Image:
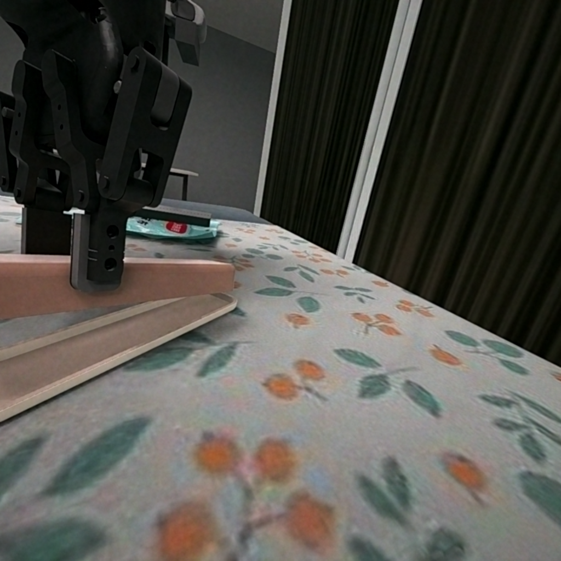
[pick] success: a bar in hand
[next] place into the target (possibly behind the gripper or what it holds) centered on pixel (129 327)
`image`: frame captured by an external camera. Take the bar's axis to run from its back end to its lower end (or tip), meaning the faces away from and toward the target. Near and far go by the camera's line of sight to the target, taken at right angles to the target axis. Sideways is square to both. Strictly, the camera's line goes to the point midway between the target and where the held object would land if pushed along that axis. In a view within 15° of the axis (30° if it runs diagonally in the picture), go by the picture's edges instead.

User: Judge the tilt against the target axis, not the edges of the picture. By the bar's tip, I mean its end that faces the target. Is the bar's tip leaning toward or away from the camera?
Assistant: It's leaning toward the camera.
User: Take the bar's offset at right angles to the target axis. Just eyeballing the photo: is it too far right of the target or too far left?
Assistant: It's too far left.
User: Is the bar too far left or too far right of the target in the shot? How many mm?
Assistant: Left, 2.4 mm
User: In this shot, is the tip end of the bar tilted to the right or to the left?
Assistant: It's tilted to the left.
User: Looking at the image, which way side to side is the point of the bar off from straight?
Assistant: Left
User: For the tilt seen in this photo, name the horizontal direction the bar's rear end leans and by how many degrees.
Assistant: Right, 2.7°
